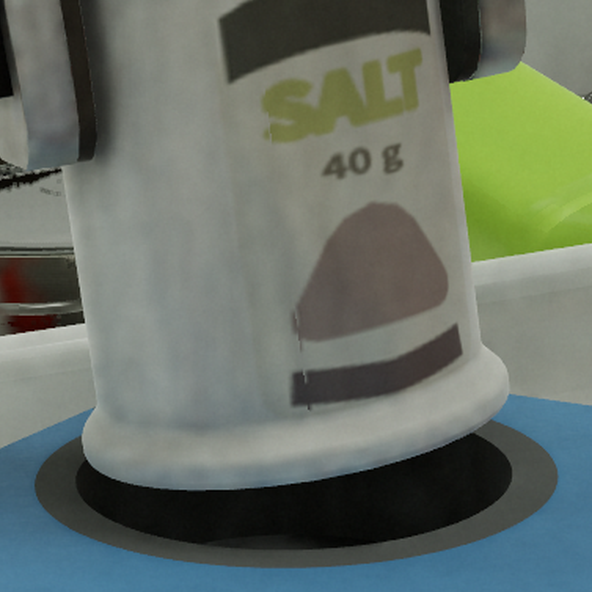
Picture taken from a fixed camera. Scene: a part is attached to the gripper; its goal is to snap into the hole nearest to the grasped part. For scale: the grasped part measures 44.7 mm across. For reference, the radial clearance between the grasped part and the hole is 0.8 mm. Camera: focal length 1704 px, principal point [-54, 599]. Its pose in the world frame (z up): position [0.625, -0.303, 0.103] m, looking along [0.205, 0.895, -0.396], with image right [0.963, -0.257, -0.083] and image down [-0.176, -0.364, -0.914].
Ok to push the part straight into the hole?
Not yet. Tilt the part's rear end 7° to the right and 3° nearer to the camera, pivoting on its leading end. Shift the part 0.6 mm further from the camera. Then guide it straight in.
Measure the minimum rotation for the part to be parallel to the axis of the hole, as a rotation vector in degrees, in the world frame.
[6, 5, 0]
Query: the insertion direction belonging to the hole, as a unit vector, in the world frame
[0.00, 0.00, -1.00]
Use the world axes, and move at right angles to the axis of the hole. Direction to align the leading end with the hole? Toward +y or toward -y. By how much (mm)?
+y, 0.7 mm
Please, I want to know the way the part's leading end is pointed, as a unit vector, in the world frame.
[0.09, -0.10, -0.99]
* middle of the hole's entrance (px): [288, 469]
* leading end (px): [291, 424]
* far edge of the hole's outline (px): [288, 405]
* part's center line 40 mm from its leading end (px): [238, 39]
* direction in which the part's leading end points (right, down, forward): [0.20, 0.92, 0.33]
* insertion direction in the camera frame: [0.08, 0.91, 0.40]
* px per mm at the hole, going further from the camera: 3.1
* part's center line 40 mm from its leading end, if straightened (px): [290, 34]
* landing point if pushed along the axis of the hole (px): [292, 471]
